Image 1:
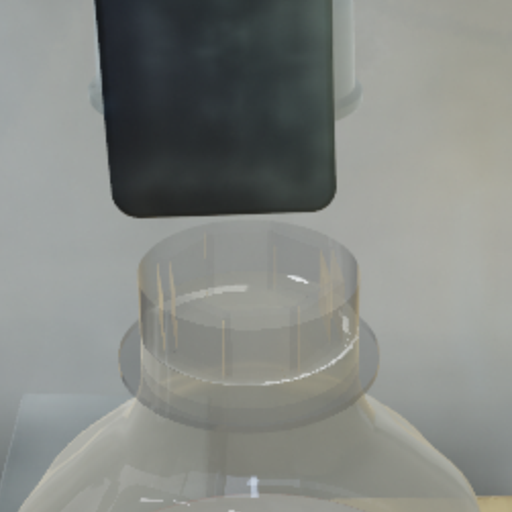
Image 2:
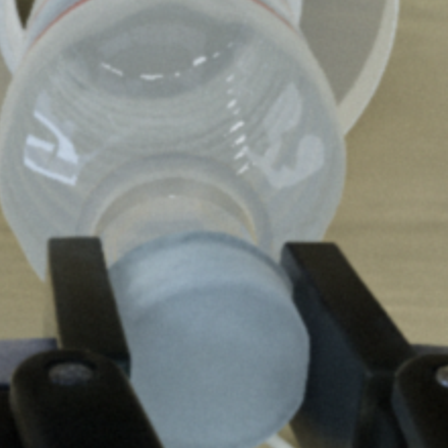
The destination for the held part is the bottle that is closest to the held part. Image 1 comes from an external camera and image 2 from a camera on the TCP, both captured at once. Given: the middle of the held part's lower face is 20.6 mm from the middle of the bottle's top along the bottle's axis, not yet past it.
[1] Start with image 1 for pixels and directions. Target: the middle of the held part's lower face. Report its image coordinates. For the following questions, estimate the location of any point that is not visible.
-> (228, 97)
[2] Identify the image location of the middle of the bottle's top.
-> (250, 268)
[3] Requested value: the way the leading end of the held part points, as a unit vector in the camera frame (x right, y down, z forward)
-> [-0.05, 0.90, 0.42]
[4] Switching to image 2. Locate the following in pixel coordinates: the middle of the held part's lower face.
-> (190, 329)
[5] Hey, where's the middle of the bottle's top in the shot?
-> (174, 275)
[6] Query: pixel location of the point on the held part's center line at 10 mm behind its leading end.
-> (204, 366)
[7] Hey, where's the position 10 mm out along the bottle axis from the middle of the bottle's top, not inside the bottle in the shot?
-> (177, 306)
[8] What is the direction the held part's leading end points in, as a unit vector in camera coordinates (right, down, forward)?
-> [0.00, -0.38, 0.93]
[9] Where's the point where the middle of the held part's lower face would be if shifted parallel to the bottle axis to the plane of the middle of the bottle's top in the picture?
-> (184, 262)
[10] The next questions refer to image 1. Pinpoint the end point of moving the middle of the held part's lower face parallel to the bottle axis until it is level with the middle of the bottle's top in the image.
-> (231, 263)
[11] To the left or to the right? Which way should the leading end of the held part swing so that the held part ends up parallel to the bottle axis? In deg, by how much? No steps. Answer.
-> left, 1°
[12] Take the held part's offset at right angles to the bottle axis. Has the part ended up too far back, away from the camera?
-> Yes
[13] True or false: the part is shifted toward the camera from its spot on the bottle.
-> False
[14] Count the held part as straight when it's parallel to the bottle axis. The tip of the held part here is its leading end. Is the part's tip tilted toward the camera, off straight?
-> Yes.
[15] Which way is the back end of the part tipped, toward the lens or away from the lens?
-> Away from the lens
